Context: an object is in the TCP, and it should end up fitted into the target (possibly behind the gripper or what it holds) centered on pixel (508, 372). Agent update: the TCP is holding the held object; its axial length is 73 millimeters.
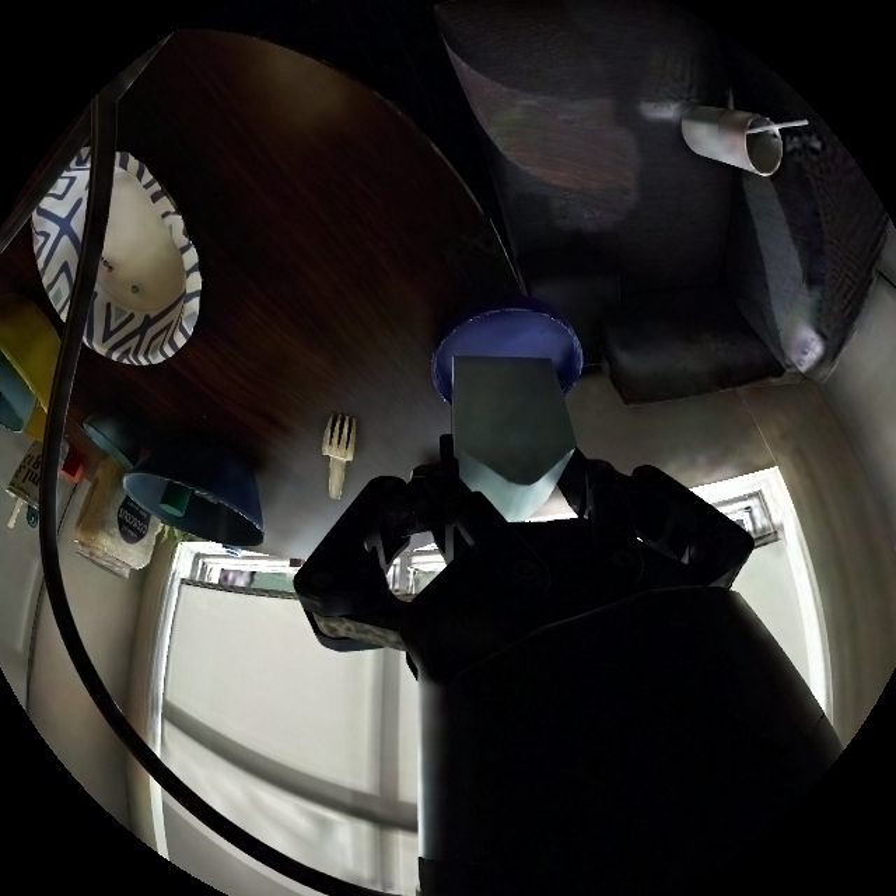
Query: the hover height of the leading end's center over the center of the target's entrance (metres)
0.0217
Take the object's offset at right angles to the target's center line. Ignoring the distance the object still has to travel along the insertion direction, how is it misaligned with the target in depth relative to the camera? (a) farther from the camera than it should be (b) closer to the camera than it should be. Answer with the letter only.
b
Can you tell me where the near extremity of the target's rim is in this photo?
[499, 309]
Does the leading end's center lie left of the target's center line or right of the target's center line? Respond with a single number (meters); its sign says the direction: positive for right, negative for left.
-0.0079
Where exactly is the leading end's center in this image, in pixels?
[497, 390]
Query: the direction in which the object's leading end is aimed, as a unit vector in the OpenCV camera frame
[-0.02, -0.82, 0.57]
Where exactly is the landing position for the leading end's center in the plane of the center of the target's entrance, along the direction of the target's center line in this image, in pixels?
[494, 364]
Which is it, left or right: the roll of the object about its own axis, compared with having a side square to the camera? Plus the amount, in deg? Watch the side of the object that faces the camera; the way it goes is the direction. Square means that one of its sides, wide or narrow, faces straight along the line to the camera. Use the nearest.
13 deg right
